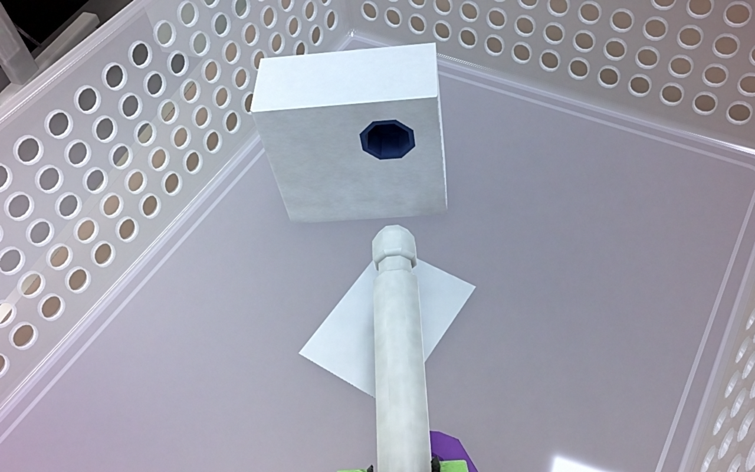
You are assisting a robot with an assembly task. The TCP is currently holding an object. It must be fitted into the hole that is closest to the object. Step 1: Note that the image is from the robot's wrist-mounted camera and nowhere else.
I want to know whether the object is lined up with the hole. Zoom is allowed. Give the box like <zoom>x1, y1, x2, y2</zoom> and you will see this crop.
<zoom>190, 0, 550, 360</zoom>
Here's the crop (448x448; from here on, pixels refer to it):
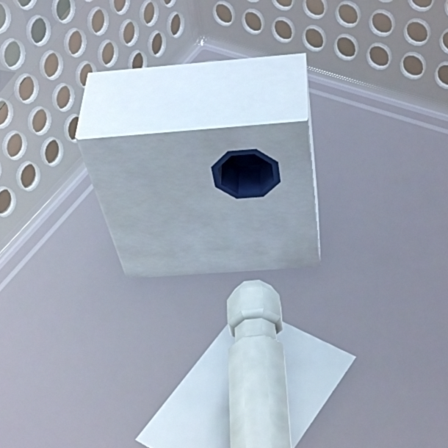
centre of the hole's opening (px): (246, 174)
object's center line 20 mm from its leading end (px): (257, 361)

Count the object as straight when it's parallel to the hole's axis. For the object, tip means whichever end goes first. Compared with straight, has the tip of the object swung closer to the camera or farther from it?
farther

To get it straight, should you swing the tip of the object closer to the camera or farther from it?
closer
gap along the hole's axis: 35 mm
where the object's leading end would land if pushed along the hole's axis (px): (255, 184)

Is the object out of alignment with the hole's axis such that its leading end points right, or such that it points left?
left
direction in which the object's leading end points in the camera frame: [-0.02, -0.77, 0.64]
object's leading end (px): (253, 291)
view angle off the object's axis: 50.2°

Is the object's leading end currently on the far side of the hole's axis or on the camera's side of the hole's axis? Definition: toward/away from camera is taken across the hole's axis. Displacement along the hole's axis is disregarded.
far side

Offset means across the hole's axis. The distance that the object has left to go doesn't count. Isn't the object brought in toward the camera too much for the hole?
No
